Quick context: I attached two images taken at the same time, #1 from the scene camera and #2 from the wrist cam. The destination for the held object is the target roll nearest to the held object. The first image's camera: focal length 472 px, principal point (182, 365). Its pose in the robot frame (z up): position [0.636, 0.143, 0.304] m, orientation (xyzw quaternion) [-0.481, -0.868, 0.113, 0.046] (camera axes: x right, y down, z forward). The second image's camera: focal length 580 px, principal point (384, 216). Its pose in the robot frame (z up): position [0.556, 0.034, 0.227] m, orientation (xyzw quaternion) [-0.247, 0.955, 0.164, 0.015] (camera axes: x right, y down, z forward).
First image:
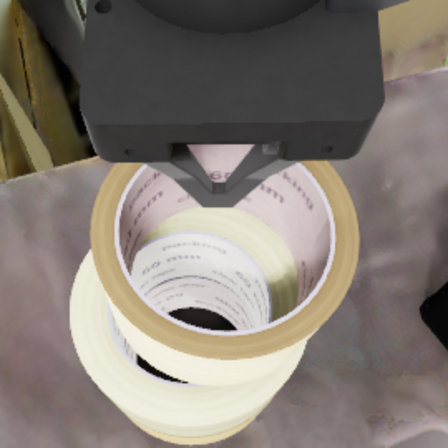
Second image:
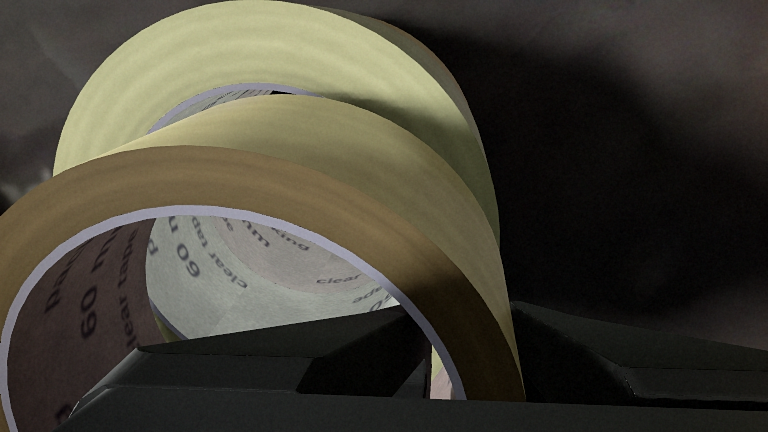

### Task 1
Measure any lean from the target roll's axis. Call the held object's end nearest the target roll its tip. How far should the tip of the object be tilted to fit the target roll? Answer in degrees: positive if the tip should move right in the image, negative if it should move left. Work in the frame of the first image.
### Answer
+2°
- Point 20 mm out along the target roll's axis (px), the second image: (240, 275)
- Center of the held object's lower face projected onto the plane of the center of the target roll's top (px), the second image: (306, 285)
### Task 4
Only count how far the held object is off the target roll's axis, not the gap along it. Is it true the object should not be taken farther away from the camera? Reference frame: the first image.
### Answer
Yes
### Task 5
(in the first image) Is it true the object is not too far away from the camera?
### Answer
No
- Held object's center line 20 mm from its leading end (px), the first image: (218, 261)
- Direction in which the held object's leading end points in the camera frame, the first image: [-0.01, 0.23, 0.97]
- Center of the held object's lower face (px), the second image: (299, 298)
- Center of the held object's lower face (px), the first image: (214, 281)
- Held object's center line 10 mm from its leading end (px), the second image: (287, 320)
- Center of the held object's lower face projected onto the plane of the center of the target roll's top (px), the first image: (214, 288)
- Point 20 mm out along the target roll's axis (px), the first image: (188, 288)
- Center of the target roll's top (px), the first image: (189, 305)
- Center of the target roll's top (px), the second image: (268, 242)
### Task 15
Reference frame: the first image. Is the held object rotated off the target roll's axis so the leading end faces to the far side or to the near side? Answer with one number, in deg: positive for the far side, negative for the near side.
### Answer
1
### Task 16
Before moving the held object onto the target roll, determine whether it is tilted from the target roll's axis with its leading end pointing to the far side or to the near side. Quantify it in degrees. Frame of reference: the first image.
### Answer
1 deg to the far side
